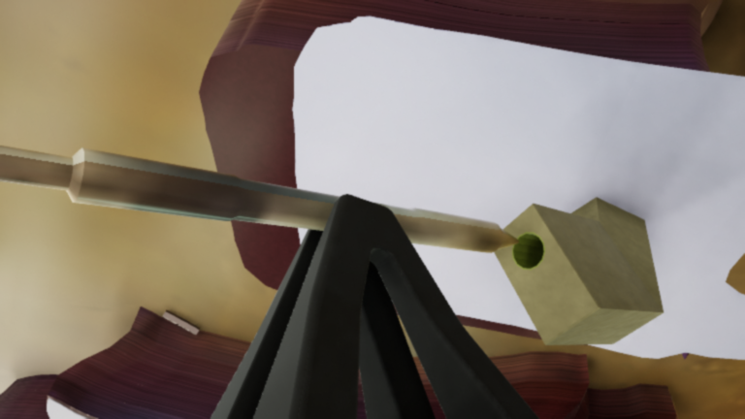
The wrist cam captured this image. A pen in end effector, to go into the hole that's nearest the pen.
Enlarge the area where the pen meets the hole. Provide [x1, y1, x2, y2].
[430, 200, 570, 340]
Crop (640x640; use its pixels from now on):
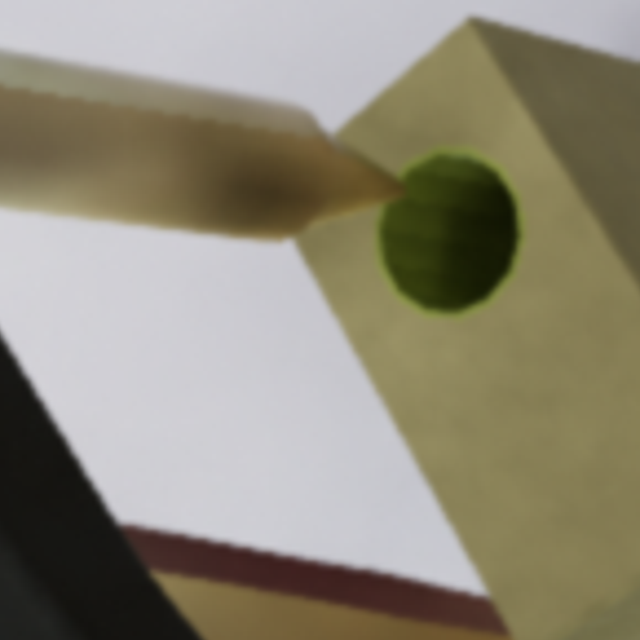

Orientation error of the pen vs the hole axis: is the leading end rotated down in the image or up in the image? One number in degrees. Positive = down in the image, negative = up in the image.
-1

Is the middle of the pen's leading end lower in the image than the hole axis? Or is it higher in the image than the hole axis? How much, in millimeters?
2.3 mm higher

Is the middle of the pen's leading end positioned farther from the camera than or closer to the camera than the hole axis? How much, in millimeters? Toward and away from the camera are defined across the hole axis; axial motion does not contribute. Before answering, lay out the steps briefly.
Leading end at (400, 189), hole at (447, 232)
Gap along the axis ≈ 0.8 mm
Pushed straight in, it lands at (407, 191)
Its miss has a component of 47.1 px farther from the camera
Scale that way ≈ 12.52 px/mm
Offset = 47.1 / 12.52 = 3.8 mm
So: 3.8 mm farther

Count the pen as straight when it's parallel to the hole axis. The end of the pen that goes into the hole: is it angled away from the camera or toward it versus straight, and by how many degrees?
Toward the camera, 3°
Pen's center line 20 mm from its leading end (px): (204, 160)
